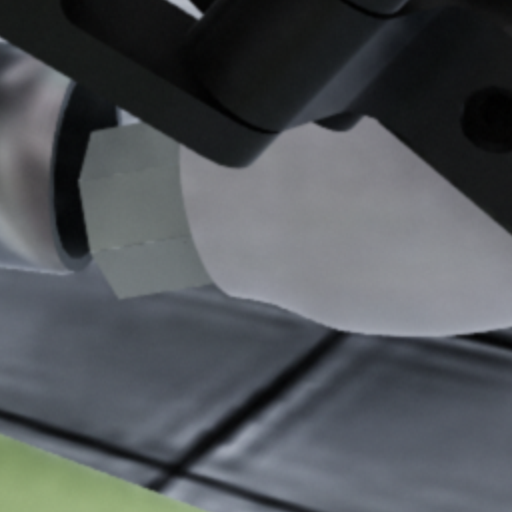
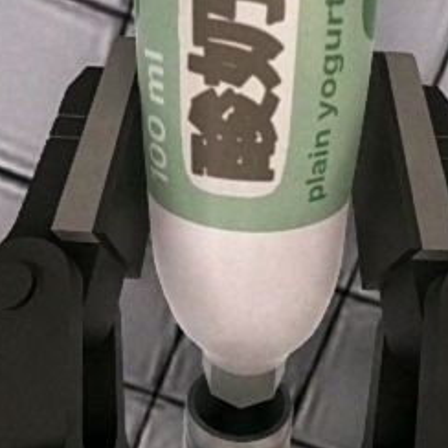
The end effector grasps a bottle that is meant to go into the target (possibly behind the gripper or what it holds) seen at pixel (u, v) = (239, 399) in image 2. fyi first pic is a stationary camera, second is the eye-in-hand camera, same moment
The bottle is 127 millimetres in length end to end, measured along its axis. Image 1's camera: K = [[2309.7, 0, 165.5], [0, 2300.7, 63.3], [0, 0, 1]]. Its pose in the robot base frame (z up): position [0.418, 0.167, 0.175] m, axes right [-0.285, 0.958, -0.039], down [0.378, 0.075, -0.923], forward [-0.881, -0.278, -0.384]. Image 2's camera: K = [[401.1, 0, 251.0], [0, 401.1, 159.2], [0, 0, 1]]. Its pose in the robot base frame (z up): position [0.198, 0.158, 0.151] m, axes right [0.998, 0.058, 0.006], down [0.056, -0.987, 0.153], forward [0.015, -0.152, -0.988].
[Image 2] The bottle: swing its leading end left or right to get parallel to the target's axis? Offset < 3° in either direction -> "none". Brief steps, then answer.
Leading end at (243, 368)
50 mm back along its center line: (252, 192)
If it were straight, that would be at (255, 169)
The difference has a component of 2.1 px left
At about 4.72 px/mm, that's 2.1 / 4.72 = 0.4 mm
Its rear end leans asin(0.4 / 50) = 0° that way
Final answer: none
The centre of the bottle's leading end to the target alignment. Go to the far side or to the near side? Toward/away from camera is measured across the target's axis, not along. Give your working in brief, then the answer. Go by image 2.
Image 2: leading end at (243, 368), target at (239, 399)
Image 1: leading end at (118, 214), target at (85, 162)
Let g be the gap along the axis, d the offset away from image 2's camera, and s the offset to the right in image 2
s ≈ 0.5 mm
In image 2 it looks 6.5 mm out along the axis: 0.78 g + 0.63 d = 6.5
In image 1 it looks 5.3 mm across the axis (down is positive): 0.91 d + 0.42 s = 5.3
Solving: g = 3.8 mm, d = 5.6 mm
Final answer: near side
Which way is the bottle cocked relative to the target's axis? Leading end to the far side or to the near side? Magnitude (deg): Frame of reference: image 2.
17° to the far side
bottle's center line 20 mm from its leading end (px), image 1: (286, 183)
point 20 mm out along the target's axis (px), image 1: (260, 180)
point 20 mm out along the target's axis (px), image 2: (244, 319)
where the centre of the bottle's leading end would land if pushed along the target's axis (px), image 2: (242, 382)
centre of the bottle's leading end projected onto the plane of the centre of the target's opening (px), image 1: (86, 210)
